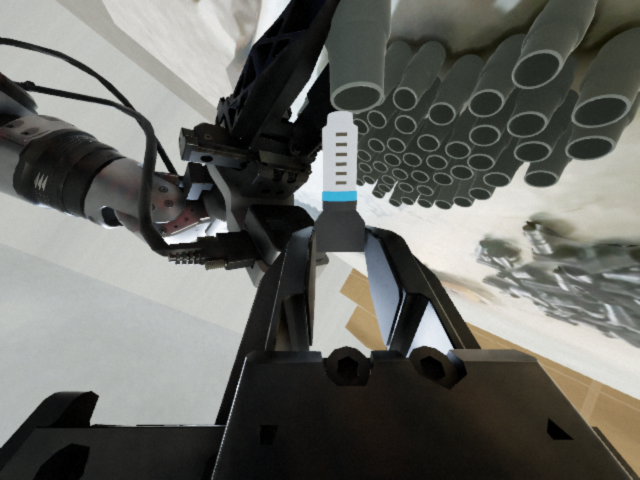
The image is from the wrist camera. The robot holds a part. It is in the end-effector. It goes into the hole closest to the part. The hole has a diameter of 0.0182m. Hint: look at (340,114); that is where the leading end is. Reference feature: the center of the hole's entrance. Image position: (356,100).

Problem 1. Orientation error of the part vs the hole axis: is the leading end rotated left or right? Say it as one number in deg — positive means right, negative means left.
1
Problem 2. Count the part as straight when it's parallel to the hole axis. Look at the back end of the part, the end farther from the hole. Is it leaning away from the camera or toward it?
Away
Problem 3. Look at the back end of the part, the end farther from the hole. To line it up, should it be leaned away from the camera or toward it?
Toward it
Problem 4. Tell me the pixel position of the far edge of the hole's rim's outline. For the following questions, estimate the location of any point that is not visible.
(355,112)
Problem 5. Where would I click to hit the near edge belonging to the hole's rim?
(357,86)
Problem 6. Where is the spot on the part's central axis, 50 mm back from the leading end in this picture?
(339,234)
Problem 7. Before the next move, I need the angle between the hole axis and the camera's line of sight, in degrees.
62 degrees
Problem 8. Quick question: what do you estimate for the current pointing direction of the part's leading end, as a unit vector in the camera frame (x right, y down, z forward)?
[-0.02, -0.96, -0.26]
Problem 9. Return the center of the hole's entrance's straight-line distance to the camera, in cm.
10.4 cm
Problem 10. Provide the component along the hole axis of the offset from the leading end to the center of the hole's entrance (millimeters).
5 mm
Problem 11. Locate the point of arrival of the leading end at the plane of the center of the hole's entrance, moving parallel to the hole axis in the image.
(339,101)
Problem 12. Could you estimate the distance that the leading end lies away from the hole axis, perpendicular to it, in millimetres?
7 mm
